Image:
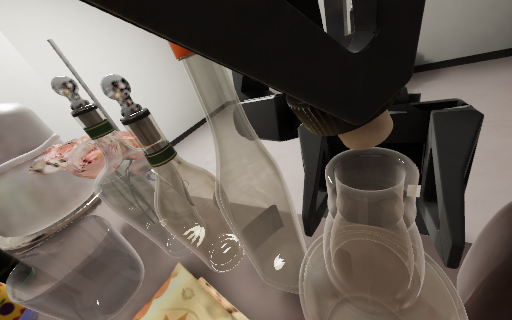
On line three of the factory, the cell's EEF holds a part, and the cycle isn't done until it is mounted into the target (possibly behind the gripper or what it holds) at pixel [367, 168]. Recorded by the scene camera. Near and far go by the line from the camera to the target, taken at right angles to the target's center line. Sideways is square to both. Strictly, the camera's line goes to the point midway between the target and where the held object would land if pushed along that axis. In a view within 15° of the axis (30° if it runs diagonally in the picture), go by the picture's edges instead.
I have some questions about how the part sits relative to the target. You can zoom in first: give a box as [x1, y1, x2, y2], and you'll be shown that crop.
[300, 70, 440, 210]
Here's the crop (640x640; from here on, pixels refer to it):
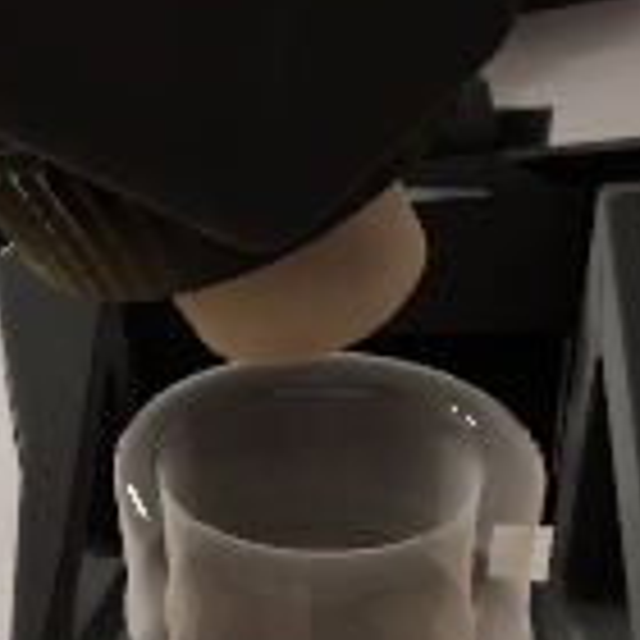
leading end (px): (305, 289)
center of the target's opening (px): (306, 450)
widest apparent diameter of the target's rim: 329 px
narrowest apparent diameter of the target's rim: 178 px
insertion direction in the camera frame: [0.30, 0.81, 0.51]
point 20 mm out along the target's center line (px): (304, 226)
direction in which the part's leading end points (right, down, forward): [0.65, 0.58, 0.48]
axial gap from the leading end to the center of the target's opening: 14.9 mm
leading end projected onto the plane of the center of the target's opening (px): (307, 449)

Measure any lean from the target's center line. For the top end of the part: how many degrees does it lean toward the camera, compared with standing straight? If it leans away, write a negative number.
+16°

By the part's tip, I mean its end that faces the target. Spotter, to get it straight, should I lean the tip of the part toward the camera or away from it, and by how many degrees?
Toward the camera, 16°

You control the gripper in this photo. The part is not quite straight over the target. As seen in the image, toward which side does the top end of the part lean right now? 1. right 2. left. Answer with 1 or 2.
2

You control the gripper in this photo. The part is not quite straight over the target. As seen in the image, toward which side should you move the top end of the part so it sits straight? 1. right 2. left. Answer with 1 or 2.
1
